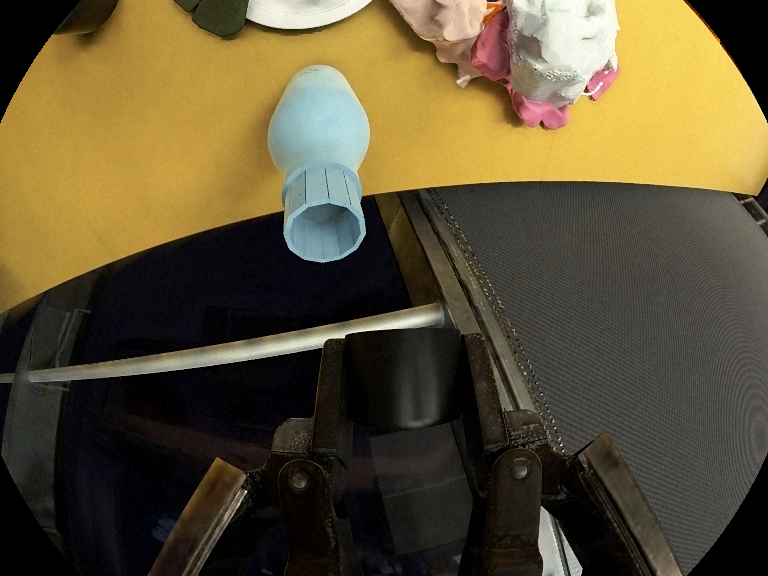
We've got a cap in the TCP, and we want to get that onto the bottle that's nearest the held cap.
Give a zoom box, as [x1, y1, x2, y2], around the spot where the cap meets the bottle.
[200, 140, 540, 480]
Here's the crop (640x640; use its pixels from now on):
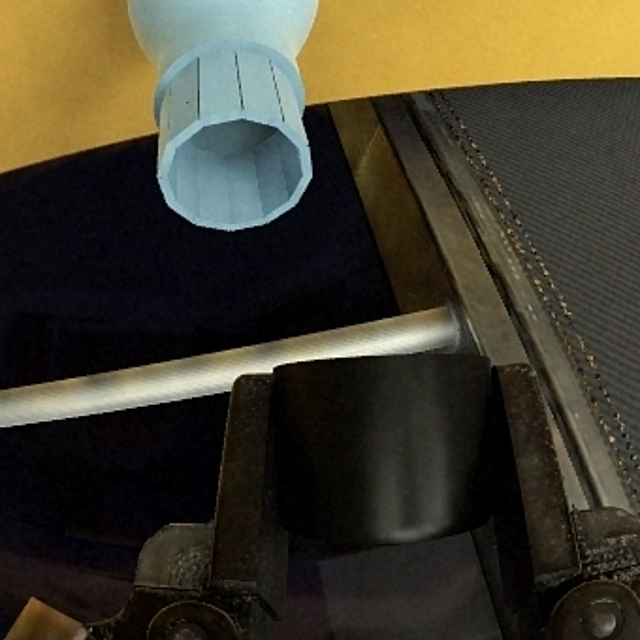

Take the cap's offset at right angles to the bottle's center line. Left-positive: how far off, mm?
-18.8 mm

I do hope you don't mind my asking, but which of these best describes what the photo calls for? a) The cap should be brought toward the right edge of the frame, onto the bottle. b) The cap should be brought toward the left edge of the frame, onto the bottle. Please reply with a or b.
b

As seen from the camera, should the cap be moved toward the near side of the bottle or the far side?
near

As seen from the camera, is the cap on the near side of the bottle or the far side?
far

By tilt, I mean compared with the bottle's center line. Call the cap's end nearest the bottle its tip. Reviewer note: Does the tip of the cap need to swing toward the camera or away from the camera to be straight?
The tip needs to swing 23° away from the camera.
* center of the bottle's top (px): (235, 176)
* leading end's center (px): (381, 365)
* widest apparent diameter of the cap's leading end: 217 px
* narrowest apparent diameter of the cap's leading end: 18 px
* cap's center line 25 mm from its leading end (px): (387, 508)
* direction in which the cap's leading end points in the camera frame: [-0.04, -0.97, 0.24]
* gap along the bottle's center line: 42.2 mm
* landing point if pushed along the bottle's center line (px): (332, 198)
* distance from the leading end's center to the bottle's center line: 22.5 mm
